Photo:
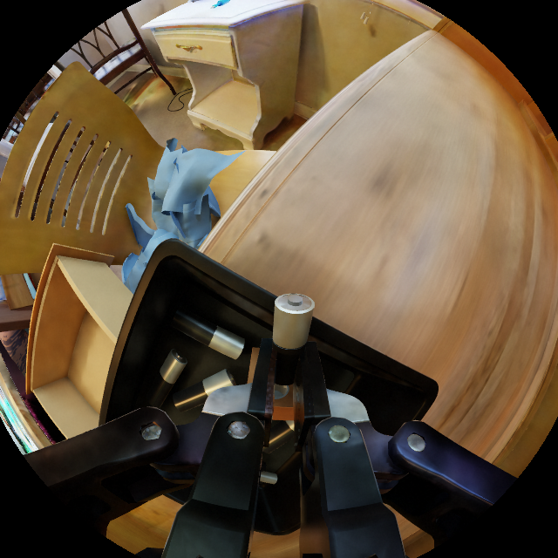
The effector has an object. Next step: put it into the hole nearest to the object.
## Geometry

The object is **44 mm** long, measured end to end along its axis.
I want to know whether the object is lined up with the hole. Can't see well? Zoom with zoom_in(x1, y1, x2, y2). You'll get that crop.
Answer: zoom_in(230, 310, 350, 430)
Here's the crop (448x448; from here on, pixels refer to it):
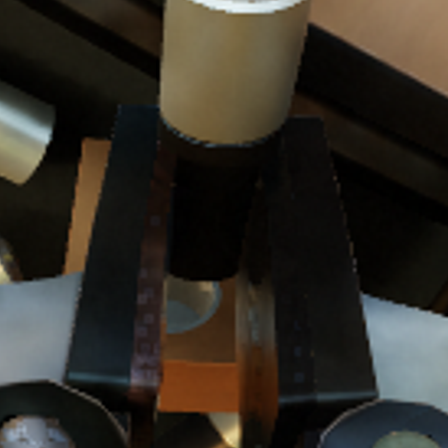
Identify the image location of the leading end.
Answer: (202, 251)
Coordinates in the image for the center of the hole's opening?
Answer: (160, 292)
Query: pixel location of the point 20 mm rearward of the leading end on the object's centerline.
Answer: (218, 148)
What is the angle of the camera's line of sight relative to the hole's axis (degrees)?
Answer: 28°
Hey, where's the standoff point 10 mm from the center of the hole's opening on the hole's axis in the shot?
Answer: (164, 255)
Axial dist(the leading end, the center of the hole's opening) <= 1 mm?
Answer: No
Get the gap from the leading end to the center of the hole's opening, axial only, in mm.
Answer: 15.4 mm
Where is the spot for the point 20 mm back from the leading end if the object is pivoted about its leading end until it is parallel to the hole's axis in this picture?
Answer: (220, 146)
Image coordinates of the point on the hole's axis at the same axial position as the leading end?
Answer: (167, 232)
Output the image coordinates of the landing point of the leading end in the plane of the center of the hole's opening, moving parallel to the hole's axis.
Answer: (191, 309)
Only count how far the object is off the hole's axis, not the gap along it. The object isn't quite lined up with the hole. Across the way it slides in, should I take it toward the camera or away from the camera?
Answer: away
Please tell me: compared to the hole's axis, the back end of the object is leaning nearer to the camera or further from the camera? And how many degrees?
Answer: Nearer, 1°
